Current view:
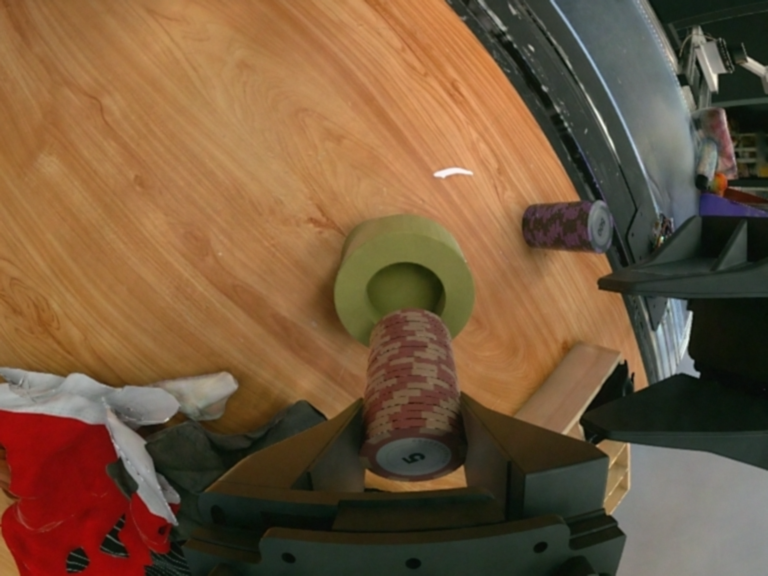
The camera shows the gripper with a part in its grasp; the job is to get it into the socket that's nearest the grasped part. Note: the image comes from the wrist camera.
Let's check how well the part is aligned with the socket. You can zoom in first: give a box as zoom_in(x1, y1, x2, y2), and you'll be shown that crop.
zoom_in(260, 190, 570, 500)
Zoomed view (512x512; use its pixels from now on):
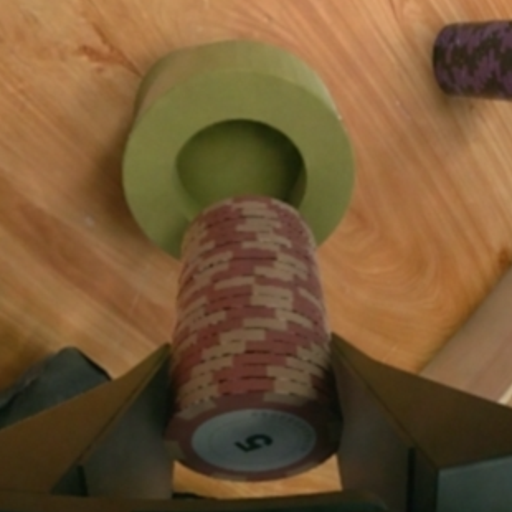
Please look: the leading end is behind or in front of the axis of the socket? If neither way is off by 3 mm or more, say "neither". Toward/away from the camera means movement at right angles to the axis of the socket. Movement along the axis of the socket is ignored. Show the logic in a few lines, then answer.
Leading end at (248, 249), socket at (239, 182)
Gap along the axis ≈ 10.9 mm
Pushed straight in, it lands at (247, 229)
Its miss has a component of 47.0 px away from the viewer
Scale that way ≈ 2.8 px/mm
Offset = 47.0 / 2.8 = 16.8 mm
Answer: Behind
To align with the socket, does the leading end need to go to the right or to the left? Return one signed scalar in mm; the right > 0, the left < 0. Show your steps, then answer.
Leading end at (248, 249), socket at (239, 182)
Gap along the axis ≈ 10.9 mm
Pushed straight in, it lands at (247, 229)
Its miss has a component of 6.8 px to the right
Scale that way ≈ 3.26 px/mm
Offset = 6.8 / 3.26 = 2.1 mm
Answer: -2.1
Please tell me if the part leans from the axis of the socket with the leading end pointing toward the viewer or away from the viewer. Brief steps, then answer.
If it were straight, the part would be seen about 35° from end-on
It's seen about 40° from end-on
Its rear end leans 40 - 35 = 5° away from the viewer, so its leading end points toward the viewer
Answer: Toward
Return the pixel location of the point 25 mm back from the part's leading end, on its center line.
(250, 309)
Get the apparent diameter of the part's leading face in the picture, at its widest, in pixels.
131
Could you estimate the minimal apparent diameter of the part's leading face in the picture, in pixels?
101
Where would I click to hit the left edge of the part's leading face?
(182, 251)
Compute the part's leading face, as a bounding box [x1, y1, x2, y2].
[182, 194, 313, 296]
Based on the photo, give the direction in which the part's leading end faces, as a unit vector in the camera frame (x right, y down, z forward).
[0.04, -0.52, 0.86]
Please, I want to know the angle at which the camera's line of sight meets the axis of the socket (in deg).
28
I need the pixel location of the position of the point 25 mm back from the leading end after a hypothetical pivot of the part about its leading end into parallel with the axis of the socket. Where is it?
(250, 303)
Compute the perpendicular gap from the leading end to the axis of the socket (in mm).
16.9
